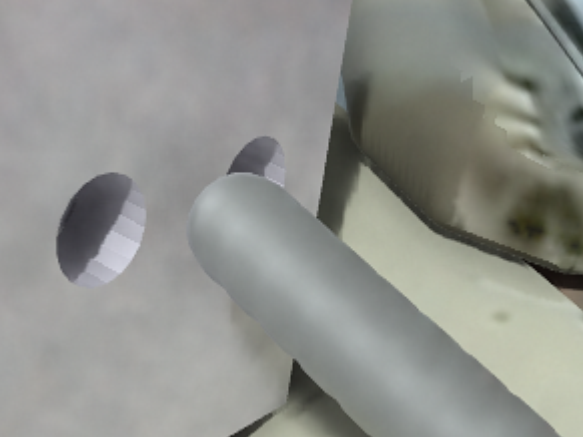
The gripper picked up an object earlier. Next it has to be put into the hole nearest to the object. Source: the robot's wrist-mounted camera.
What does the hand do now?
Tilt the object's back end 12.6° up in the image and 17.8° away from the camera, pivoting on its leading end. Shift the object 11 mm down in the image and 4 mm towards the camera. Then slide it straight in.
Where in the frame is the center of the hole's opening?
(102, 231)
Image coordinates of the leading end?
(230, 217)
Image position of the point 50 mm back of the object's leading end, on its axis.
(430, 404)
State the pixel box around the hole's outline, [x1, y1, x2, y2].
[56, 172, 145, 287]
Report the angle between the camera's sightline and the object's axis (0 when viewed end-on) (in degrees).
41.3°
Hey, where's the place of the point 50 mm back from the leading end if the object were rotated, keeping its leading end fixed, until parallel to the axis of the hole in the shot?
(515, 360)
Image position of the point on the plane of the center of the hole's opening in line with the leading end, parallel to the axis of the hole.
(146, 174)
